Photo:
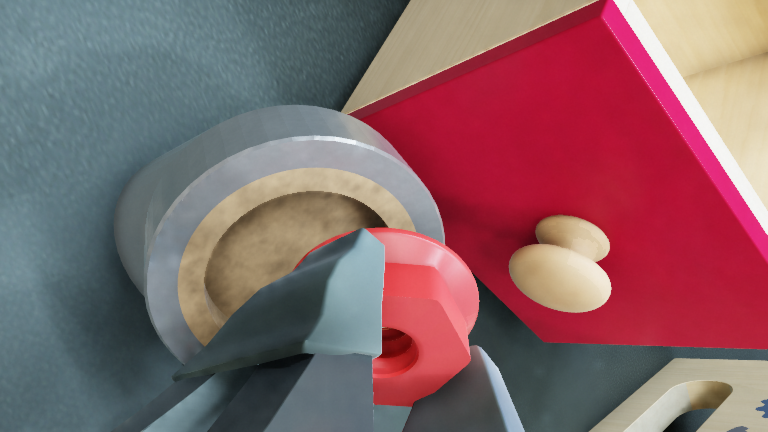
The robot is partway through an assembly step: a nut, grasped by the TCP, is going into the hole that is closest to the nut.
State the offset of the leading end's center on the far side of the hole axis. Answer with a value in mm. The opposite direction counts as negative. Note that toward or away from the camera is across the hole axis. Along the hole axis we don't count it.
0
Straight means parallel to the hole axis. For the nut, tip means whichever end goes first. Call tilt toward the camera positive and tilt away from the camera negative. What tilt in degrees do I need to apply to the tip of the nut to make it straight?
-2°
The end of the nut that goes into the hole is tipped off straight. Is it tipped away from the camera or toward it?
toward
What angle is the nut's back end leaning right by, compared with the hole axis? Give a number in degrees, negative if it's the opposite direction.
-19
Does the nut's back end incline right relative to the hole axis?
no
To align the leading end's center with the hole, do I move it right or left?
left
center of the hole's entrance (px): (305, 279)
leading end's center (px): (381, 302)
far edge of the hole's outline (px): (336, 345)
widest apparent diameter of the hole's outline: 198 px
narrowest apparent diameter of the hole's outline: 160 px
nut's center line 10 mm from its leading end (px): (381, 342)
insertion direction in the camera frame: [-0.30, -0.47, 0.83]
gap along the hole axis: 17 mm
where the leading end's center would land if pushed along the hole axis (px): (357, 256)
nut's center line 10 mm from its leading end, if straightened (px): (398, 336)
